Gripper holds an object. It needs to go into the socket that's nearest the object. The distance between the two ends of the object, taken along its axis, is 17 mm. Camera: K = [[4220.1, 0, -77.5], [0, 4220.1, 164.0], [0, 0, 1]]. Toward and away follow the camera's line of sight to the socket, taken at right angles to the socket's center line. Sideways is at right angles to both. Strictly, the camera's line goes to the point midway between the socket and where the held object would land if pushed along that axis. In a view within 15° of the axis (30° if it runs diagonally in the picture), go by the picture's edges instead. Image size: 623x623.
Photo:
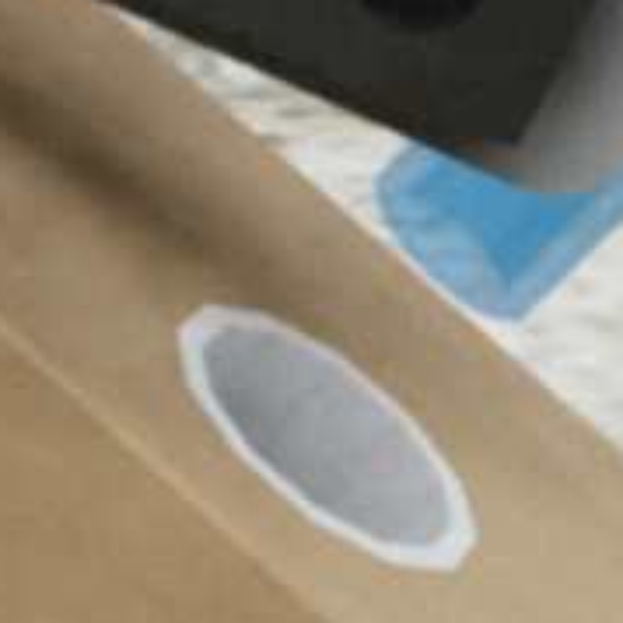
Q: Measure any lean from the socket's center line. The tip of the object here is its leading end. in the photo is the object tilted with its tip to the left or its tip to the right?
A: left
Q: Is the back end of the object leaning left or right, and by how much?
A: Right, 4°
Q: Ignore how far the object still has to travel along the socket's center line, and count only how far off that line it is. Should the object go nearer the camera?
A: No
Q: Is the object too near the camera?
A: Yes
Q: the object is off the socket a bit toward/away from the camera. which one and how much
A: toward, 2.0 mm
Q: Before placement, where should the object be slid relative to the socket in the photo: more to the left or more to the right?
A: It should be slid more to the right.
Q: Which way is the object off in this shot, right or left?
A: It's off to the left.
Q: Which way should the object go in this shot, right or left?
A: It should go right.
